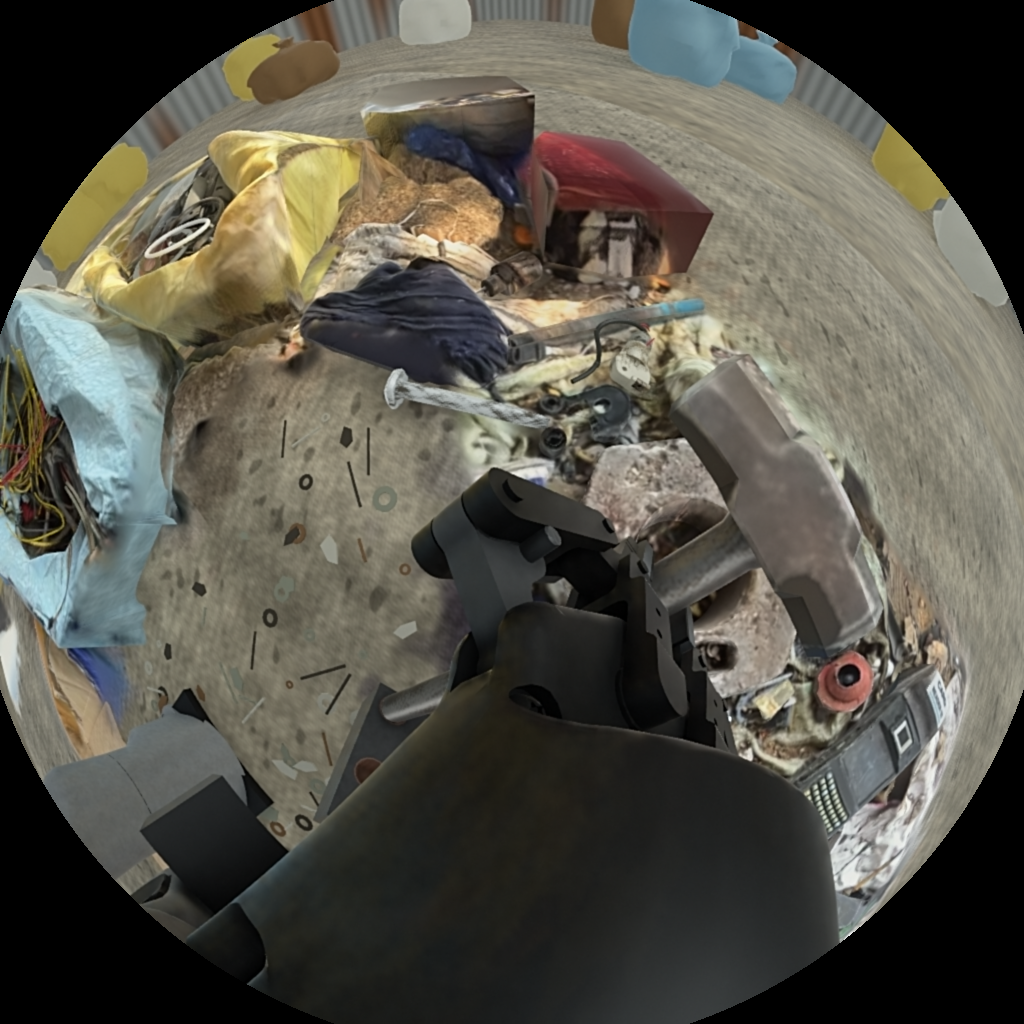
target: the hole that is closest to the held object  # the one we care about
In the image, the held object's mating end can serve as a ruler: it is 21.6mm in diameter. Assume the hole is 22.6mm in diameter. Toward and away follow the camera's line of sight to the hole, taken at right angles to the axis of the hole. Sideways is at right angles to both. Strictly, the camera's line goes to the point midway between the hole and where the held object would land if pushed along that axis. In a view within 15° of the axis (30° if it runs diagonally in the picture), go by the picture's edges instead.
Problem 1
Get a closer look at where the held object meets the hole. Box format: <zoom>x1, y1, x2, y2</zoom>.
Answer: <zoom>330, 620, 440, 730</zoom>
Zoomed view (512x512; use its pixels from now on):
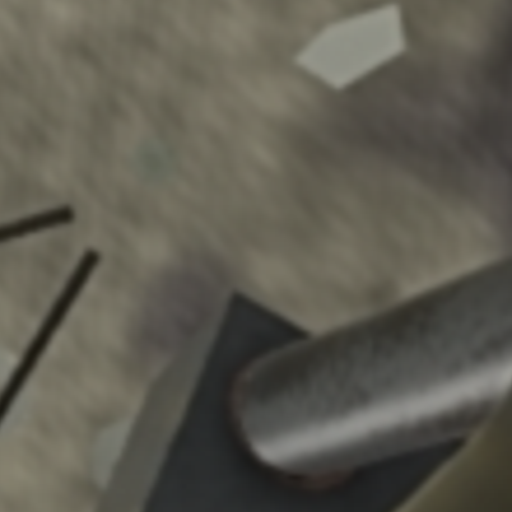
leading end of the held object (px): (293, 415)
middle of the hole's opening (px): (299, 419)
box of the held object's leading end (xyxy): [236, 354, 348, 477]
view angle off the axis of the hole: 33 deg
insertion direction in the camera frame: [-0.60, 0.71, 0.38]
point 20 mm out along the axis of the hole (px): (349, 374)
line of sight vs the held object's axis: 30 deg
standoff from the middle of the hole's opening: 4.9 mm
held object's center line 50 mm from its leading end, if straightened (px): (430, 288)
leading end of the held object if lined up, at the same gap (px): (311, 408)
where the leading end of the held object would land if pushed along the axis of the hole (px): (281, 425)
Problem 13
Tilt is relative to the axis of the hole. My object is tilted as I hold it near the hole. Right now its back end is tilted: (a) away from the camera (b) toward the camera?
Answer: b
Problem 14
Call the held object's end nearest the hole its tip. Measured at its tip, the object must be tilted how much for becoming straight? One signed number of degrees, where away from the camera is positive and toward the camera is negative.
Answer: -5°
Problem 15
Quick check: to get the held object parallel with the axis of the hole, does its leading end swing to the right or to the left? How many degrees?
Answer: right, 11 deg
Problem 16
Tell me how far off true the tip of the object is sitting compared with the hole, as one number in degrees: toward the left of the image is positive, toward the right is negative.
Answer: 11°
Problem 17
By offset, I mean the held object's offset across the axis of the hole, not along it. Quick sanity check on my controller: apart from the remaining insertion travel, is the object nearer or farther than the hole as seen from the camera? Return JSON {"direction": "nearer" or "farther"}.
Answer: {"direction": "nearer"}
